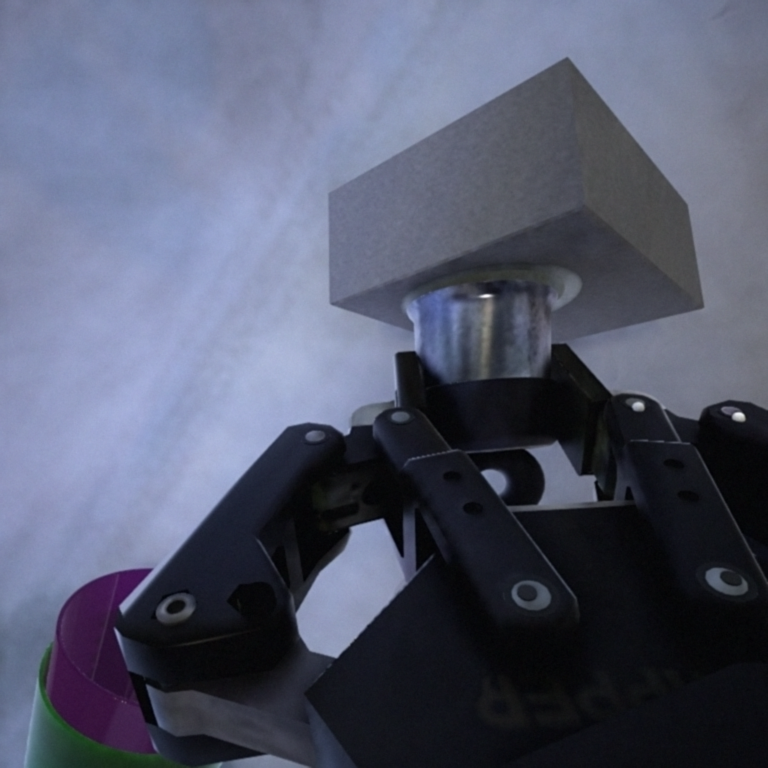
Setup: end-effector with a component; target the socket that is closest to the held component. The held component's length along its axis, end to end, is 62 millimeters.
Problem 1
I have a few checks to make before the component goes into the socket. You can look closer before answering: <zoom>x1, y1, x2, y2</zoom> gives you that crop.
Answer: <zoom>350, 230, 700, 580</zoom>
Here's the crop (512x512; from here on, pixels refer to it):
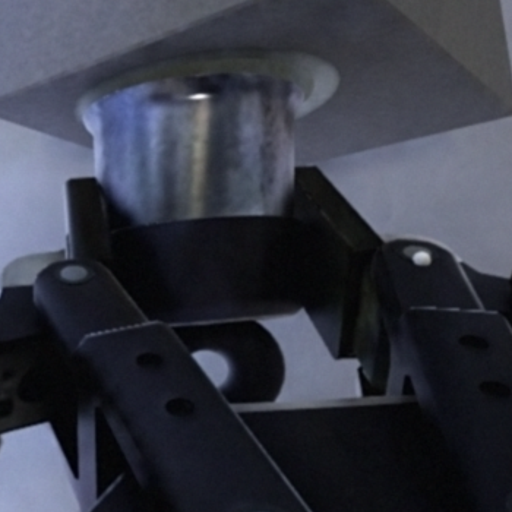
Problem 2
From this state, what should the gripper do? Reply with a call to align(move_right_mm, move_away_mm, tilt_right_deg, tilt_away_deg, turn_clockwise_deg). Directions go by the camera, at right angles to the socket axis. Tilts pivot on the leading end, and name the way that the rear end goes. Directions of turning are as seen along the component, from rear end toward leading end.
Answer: align(2.4, 6.3, 1, -3, 0)
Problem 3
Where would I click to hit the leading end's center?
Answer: (190, 109)
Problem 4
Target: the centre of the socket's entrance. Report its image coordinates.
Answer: (202, 102)
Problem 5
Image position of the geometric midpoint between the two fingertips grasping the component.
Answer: (187, 215)
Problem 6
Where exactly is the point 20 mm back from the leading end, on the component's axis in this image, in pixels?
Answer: (196, 209)
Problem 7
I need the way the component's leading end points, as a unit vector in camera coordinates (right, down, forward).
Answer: [-0.03, -0.98, 0.17]
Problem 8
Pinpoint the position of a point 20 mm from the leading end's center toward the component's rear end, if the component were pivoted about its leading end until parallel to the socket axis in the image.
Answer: (198, 208)
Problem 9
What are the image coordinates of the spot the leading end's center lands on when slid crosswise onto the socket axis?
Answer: (203, 118)
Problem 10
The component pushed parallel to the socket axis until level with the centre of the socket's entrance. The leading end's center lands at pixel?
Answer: (189, 92)
